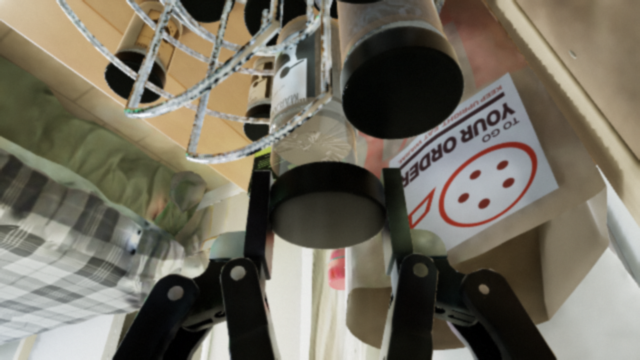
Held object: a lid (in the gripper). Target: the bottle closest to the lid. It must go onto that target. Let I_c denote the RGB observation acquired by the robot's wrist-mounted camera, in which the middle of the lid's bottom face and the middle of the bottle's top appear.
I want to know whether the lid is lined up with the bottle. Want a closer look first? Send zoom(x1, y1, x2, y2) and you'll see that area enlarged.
zoom(220, 30, 430, 240)
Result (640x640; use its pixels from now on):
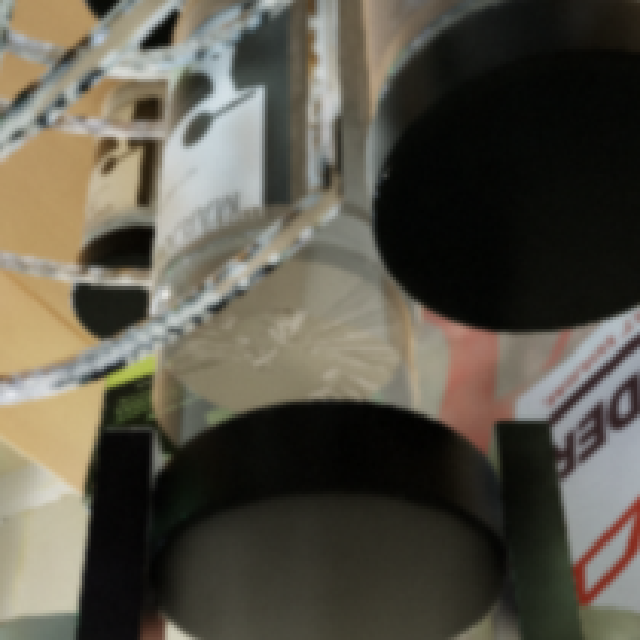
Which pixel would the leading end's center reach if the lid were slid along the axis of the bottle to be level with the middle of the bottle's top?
[319, 302]
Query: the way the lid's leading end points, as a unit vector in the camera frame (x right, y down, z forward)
[-0.01, -0.80, 0.60]
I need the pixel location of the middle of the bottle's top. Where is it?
[285, 346]
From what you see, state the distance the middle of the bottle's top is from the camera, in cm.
18.3 cm
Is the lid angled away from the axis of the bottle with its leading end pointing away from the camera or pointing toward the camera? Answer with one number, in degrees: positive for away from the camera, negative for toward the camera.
0
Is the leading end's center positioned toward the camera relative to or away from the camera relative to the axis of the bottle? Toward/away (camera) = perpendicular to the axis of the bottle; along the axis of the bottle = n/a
toward
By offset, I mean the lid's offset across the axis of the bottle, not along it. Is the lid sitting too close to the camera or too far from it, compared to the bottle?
Too close
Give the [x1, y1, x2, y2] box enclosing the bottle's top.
[166, 260, 404, 419]
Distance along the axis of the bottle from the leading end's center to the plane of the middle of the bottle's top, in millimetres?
36.7 mm
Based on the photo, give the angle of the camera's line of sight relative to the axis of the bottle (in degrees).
48
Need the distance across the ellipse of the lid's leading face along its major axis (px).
349
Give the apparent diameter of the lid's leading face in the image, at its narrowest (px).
196
